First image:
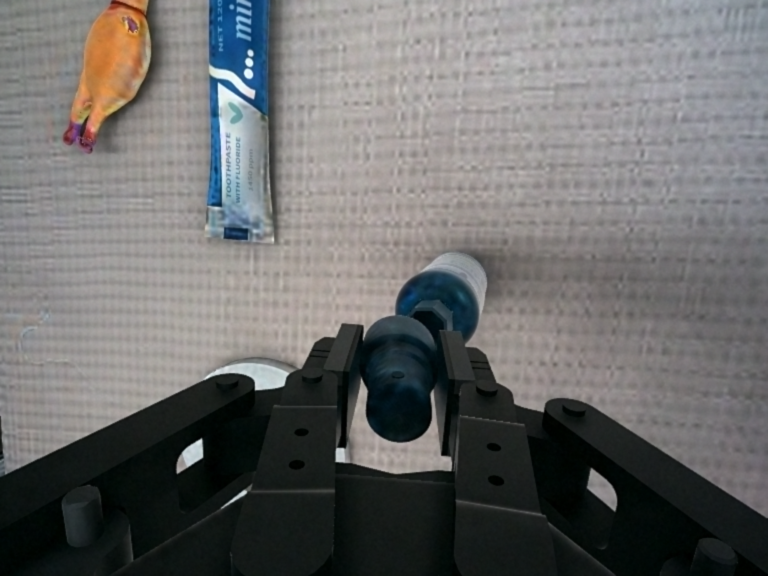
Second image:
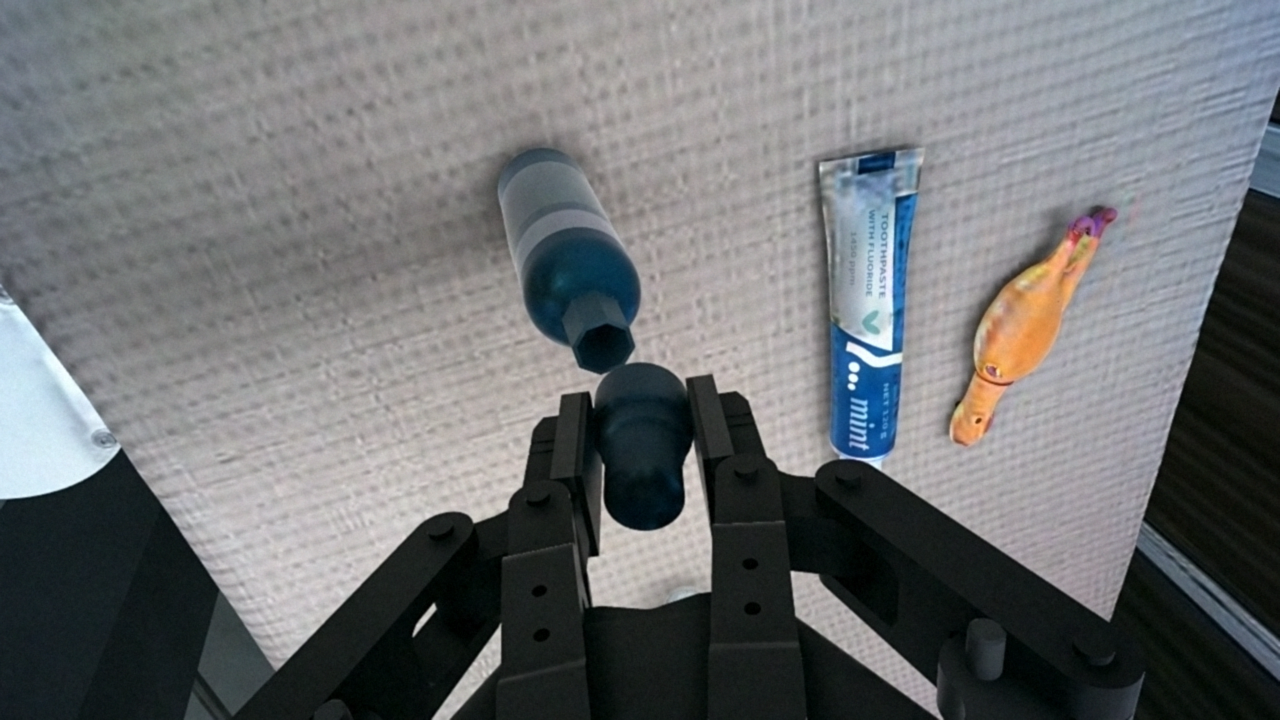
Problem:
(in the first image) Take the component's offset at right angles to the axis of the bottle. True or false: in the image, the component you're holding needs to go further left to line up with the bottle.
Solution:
False
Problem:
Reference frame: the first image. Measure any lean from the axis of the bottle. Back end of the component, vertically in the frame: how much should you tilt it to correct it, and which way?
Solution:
8°, up
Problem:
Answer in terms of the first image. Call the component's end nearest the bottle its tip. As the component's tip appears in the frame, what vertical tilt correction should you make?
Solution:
Tip tilted down
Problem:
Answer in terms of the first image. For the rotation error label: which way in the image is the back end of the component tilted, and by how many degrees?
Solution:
Right, 10°
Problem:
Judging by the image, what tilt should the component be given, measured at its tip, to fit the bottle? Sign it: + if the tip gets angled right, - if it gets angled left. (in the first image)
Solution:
10°
